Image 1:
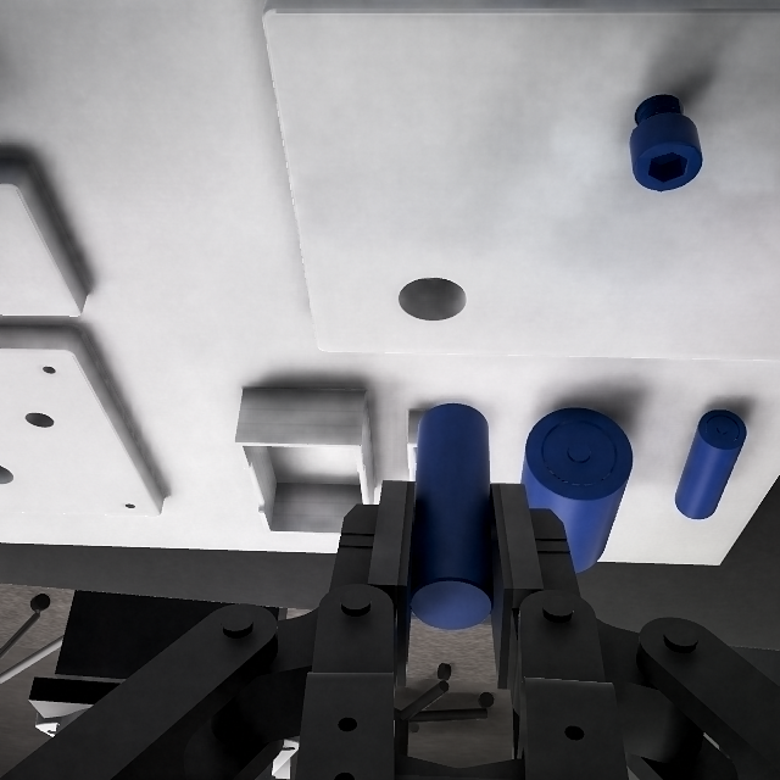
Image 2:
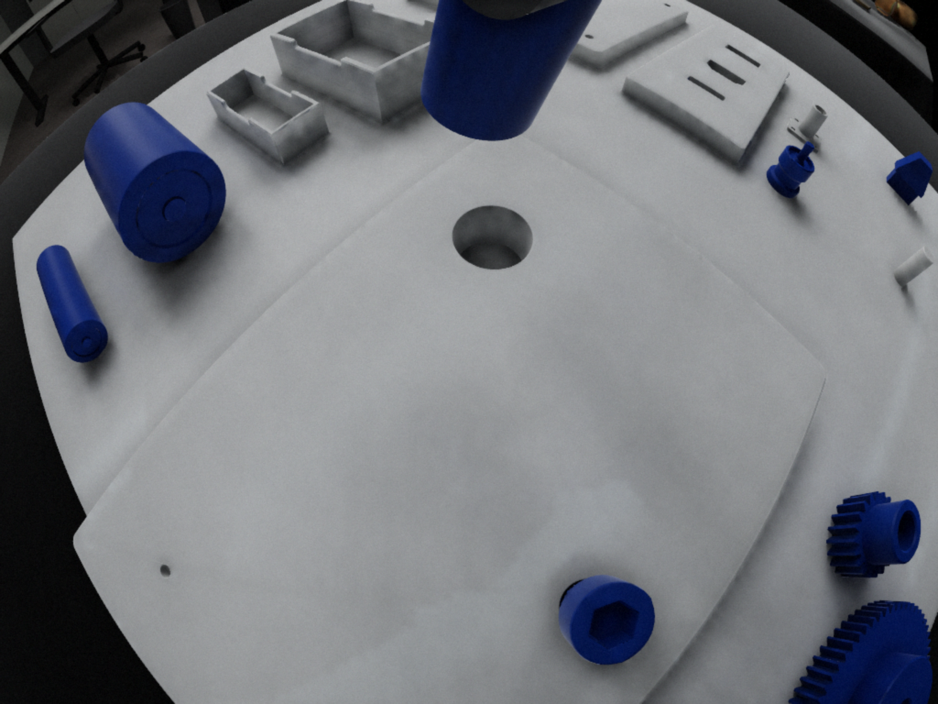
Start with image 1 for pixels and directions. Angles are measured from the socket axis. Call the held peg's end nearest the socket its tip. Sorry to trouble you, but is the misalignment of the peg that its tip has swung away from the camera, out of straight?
Yes

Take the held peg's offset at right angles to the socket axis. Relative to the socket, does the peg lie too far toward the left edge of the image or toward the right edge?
It lies too far toward the right edge.

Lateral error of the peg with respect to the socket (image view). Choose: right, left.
Right
